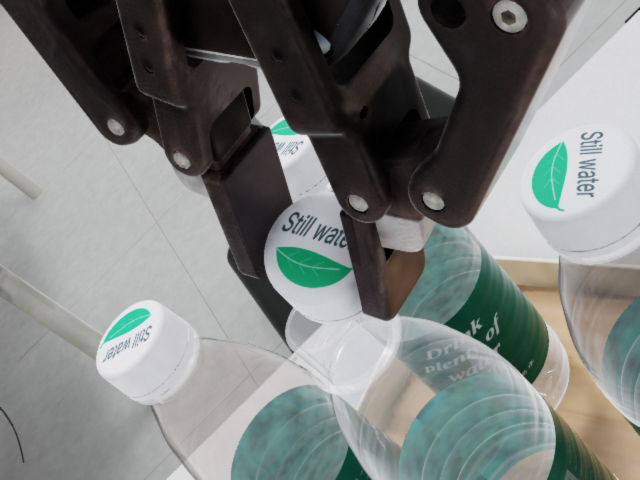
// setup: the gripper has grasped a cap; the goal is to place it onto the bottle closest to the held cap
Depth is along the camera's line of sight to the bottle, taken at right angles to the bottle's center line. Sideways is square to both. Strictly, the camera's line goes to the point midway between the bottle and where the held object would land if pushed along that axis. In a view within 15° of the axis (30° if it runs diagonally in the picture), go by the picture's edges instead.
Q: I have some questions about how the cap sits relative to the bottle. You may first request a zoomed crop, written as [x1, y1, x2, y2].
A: [180, 140, 480, 440]
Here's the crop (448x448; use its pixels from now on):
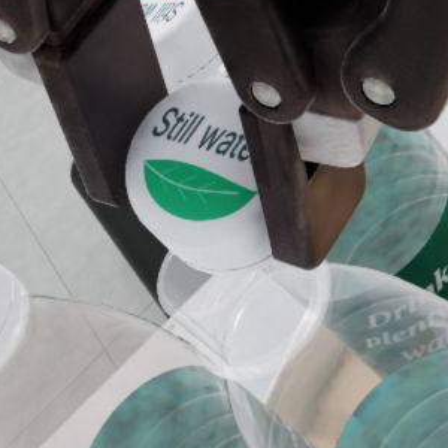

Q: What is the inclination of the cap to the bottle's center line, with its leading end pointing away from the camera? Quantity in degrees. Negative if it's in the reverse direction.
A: 23

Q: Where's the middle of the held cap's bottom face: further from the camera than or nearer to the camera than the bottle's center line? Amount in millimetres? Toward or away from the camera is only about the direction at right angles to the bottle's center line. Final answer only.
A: Nearer, 5.5 mm

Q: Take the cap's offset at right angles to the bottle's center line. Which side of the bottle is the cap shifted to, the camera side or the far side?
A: The camera side, 5.5 mm.

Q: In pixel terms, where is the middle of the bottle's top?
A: [209, 261]

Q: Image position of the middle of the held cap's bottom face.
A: [237, 190]

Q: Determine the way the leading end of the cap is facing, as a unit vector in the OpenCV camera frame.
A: [0.37, 0.37, 0.85]

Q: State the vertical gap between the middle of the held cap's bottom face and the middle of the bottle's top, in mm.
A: 11.0 mm

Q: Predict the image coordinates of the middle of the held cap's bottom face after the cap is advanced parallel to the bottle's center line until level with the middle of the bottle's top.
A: [271, 222]
